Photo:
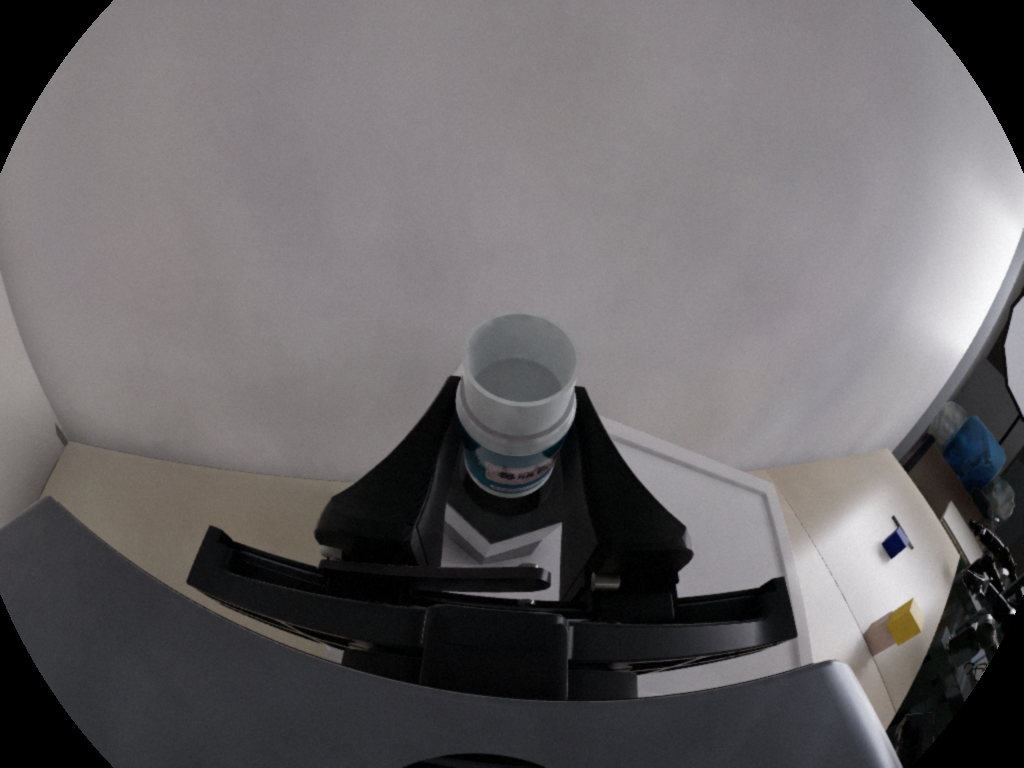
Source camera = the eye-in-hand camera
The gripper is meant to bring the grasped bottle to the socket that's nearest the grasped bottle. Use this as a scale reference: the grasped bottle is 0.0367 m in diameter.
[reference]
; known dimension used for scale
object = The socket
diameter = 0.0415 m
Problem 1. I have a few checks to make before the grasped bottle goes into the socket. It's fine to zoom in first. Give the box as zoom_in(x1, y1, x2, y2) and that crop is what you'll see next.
zoom_in(440, 300, 680, 540)
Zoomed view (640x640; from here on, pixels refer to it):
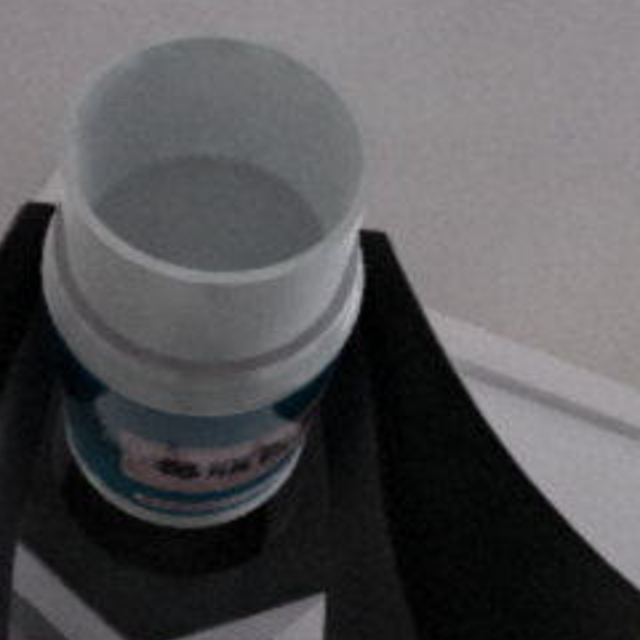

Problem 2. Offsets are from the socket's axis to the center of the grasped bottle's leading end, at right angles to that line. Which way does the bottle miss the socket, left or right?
left

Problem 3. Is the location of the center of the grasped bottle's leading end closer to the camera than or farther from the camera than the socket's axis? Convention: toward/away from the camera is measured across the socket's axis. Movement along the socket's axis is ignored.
Farther

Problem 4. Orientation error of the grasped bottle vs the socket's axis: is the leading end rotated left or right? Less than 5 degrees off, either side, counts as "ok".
ok
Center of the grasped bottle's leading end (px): (185,416)
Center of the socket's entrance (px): (181,450)
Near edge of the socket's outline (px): (145,571)
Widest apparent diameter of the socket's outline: 257 px
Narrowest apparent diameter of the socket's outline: 239 px
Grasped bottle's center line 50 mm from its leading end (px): (206,245)
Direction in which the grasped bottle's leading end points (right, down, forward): [-0.05, 0.54, 0.84]
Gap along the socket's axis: 9.2 mm
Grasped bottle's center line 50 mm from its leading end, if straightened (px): (231,256)
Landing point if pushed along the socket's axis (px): (179,436)
